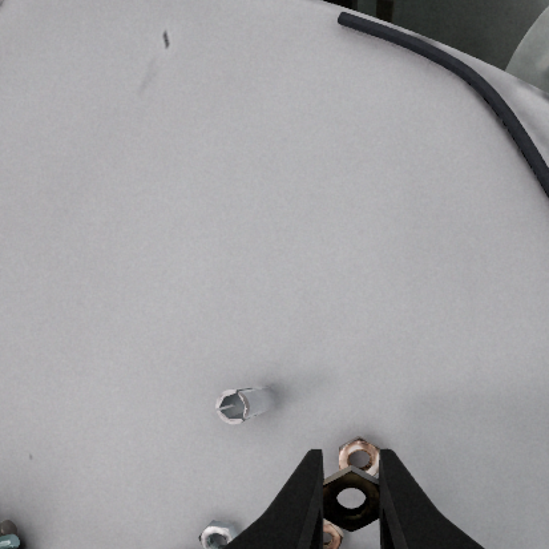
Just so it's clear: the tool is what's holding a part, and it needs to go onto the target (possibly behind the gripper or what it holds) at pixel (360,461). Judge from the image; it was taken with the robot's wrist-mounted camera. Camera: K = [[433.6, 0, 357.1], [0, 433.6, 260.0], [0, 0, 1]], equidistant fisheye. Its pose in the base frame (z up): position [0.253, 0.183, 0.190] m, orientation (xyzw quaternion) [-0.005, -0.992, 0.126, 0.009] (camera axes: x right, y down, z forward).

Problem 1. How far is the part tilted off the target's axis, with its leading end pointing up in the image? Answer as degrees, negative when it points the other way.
1.5
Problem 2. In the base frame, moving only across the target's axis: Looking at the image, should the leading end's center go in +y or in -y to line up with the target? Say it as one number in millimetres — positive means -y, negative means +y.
-1.7
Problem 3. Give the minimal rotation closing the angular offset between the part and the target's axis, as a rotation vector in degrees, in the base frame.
[1, 0, 0]
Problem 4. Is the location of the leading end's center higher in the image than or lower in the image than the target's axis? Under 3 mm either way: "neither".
neither
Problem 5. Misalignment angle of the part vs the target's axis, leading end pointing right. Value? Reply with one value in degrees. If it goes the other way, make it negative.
-0.1
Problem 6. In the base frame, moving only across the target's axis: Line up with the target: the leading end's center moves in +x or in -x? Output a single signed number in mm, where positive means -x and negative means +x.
3.4
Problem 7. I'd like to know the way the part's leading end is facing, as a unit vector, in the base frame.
[0.00, -0.03, -1.00]
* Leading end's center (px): x=351, y=494
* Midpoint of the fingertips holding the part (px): x=351, y=466
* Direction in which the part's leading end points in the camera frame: [-0.02, 0.22, 0.97]
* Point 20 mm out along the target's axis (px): x=361, y=473
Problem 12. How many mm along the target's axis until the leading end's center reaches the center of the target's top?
Unclear from nearly end-on: roughly 43 to 61 mm. A look from the side would settle it.
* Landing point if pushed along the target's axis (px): x=350, y=457
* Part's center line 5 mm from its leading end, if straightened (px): x=351, y=499
